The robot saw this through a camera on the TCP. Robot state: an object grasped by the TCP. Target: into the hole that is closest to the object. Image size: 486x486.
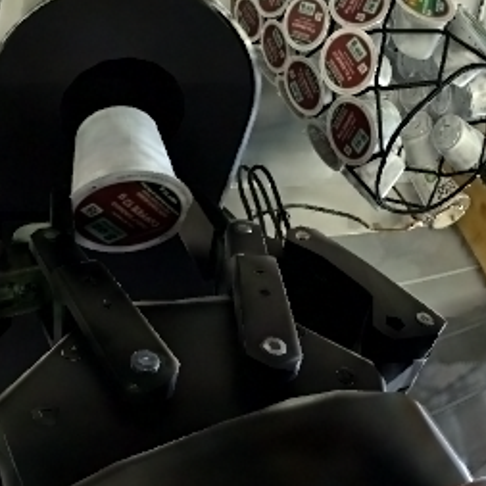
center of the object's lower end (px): (116, 135)
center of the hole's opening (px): (122, 113)
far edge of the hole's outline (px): (132, 159)
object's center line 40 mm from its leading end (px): (126, 206)
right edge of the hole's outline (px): (185, 100)
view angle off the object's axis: 43 degrees
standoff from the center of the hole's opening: 2.7 mm
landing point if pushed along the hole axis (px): (115, 131)
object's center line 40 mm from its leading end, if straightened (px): (129, 201)

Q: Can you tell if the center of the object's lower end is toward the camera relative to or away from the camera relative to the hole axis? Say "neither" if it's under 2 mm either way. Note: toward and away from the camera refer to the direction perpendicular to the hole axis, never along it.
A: away

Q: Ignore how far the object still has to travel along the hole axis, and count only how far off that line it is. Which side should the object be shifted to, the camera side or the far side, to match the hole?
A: The camera side, 8.9 mm.
